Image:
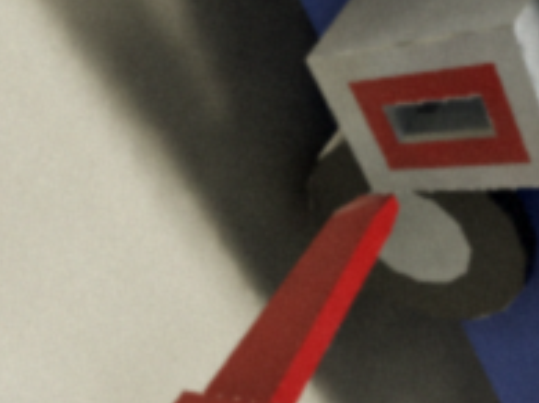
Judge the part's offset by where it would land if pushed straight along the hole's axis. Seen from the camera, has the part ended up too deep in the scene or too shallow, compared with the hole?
Too deep
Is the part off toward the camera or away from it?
away
